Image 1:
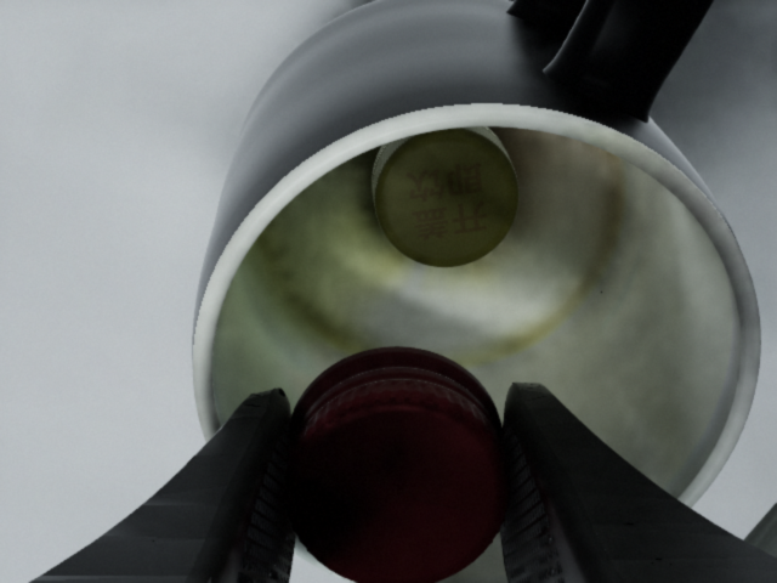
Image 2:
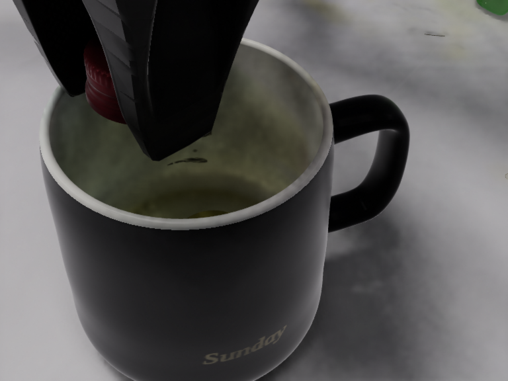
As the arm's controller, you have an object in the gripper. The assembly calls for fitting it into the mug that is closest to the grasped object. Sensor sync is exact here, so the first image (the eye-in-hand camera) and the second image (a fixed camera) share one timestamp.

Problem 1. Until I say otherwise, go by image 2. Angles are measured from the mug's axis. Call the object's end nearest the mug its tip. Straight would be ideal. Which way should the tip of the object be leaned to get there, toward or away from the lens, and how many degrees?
Away from the lens, 2.4°
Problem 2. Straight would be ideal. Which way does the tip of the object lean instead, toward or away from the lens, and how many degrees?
Toward the lens, 2.4°
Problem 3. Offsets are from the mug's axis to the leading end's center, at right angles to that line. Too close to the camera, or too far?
Too far.
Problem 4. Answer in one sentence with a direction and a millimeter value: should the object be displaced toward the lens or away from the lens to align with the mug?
It should be displaced 6.2 mm toward the lens.
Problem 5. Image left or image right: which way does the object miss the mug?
Image left
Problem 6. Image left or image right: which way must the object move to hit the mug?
Image right
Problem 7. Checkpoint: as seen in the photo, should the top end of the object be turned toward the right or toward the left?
left
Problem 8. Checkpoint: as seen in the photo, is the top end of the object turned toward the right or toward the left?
right
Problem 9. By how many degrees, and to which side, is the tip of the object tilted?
4.7° to the left
